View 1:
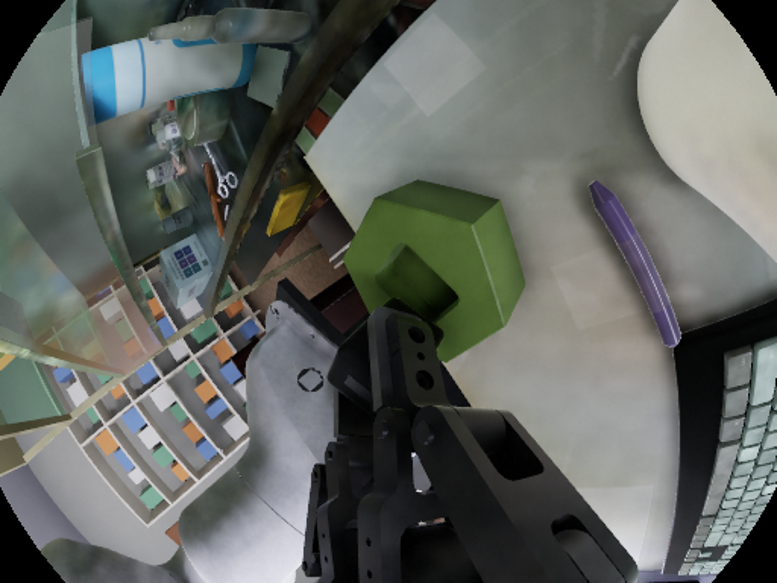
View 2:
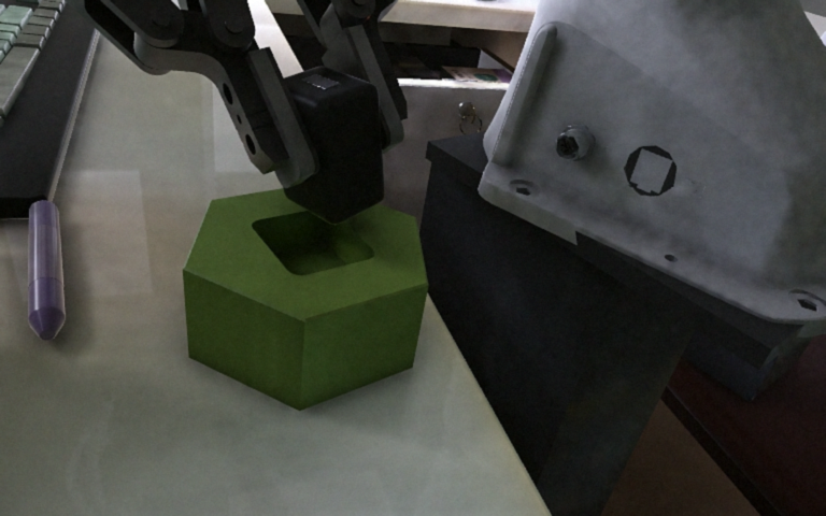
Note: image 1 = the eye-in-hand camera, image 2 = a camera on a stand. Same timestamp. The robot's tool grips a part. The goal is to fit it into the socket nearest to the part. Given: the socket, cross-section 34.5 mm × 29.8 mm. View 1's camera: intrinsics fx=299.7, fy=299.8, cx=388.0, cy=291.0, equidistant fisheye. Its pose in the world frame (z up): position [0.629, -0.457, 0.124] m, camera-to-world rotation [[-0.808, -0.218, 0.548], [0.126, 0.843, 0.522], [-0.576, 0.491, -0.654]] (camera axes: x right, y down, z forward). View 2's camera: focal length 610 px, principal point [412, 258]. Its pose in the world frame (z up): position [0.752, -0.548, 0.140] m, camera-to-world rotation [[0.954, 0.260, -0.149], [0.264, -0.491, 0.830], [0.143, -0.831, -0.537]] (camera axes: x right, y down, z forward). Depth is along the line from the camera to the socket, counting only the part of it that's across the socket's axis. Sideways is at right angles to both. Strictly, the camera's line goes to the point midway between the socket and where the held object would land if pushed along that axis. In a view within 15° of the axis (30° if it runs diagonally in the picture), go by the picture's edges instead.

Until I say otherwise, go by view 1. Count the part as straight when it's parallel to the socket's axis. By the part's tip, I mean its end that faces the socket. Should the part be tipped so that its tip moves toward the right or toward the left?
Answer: Its tip should move toward the right.
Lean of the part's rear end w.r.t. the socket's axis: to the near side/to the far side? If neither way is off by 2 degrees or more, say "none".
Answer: Near side
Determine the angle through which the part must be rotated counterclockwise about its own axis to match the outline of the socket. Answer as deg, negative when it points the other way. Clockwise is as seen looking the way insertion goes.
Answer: -10
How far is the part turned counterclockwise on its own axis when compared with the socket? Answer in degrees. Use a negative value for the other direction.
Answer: 10
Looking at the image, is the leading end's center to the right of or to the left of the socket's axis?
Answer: Right
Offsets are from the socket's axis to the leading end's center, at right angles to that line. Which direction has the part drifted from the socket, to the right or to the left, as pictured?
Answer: It has drifted to the right.
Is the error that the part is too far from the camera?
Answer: Yes
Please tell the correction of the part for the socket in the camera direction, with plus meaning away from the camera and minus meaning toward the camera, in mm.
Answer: -13.9 mm
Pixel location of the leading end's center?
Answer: [409, 328]
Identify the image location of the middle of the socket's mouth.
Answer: [413, 288]
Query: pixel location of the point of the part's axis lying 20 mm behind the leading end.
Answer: [389, 354]
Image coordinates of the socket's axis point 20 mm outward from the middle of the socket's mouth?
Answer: [386, 314]
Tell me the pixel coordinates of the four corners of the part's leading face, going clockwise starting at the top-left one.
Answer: [394, 293], [447, 330], [423, 360], [376, 326]
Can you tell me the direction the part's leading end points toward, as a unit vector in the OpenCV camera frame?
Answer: [0.46, -0.42, 0.78]
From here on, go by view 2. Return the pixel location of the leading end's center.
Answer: [335, 201]
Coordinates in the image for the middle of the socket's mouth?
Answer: [312, 238]
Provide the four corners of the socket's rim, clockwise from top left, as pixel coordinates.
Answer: [247, 221], [328, 206], [380, 256], [294, 278]
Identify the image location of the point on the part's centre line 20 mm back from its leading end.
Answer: [328, 147]
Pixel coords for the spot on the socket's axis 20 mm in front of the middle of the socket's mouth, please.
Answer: [316, 183]
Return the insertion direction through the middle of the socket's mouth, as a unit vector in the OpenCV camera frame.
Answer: [-0.14, 0.83, 0.54]
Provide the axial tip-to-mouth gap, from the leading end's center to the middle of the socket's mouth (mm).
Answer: 5.7
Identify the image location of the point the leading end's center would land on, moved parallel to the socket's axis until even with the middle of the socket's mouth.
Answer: [334, 215]
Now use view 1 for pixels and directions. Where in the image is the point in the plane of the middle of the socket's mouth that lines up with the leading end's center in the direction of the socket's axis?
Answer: [416, 321]
